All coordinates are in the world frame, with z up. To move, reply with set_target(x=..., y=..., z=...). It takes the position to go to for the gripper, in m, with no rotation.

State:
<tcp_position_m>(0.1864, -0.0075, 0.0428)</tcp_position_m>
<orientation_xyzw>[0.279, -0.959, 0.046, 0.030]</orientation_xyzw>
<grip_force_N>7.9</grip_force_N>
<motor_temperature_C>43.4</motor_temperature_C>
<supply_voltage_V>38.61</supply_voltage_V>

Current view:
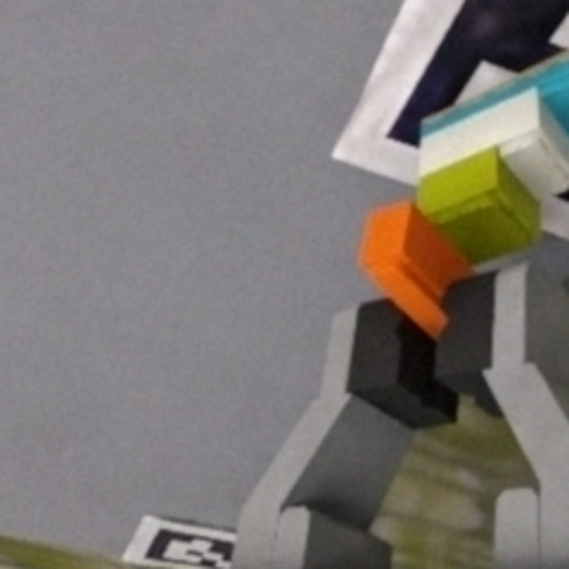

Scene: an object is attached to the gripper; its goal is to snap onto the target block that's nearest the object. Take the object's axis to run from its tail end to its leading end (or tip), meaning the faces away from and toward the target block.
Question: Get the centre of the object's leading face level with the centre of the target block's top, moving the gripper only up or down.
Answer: set_target(x=0.1864, y=-0.0075, z=0.0357)
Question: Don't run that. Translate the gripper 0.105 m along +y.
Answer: set_target(x=0.1864, y=0.0975, z=0.0428)
